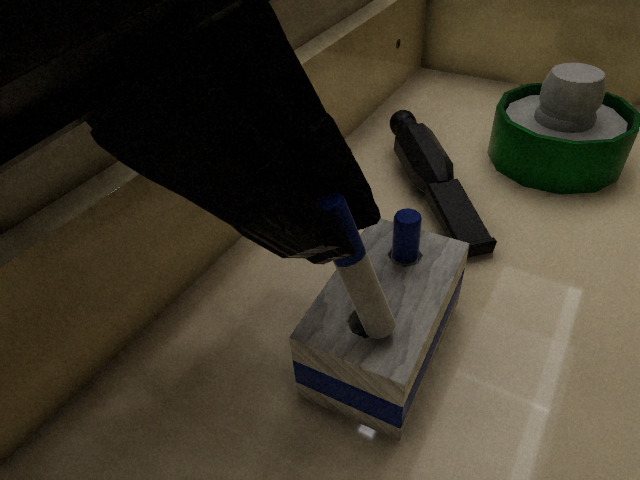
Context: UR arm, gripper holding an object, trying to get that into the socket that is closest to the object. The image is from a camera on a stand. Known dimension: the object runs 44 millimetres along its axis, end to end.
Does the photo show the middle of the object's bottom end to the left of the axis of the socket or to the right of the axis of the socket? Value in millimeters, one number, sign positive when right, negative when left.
+4.3
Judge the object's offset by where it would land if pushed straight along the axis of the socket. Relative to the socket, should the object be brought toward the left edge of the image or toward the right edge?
It should be brought toward the left edge.
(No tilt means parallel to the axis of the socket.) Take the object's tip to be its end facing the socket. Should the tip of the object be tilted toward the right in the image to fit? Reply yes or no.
no
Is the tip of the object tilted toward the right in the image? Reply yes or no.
yes
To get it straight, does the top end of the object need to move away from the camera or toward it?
Toward
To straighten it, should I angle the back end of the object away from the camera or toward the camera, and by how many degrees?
Toward the camera, 6 degrees
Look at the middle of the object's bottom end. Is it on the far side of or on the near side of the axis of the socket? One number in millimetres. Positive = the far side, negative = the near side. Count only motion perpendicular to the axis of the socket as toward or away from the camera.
-4.2
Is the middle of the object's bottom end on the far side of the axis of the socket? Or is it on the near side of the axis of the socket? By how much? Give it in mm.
4.2 mm to the near side
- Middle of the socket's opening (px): (366,321)
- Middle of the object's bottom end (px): (380,327)
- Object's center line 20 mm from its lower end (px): (358,275)
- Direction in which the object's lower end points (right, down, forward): [0.36, 0.78, 0.51]
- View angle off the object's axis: 47°
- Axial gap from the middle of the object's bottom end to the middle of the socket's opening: 2.9 mm
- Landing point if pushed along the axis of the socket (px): (380,334)
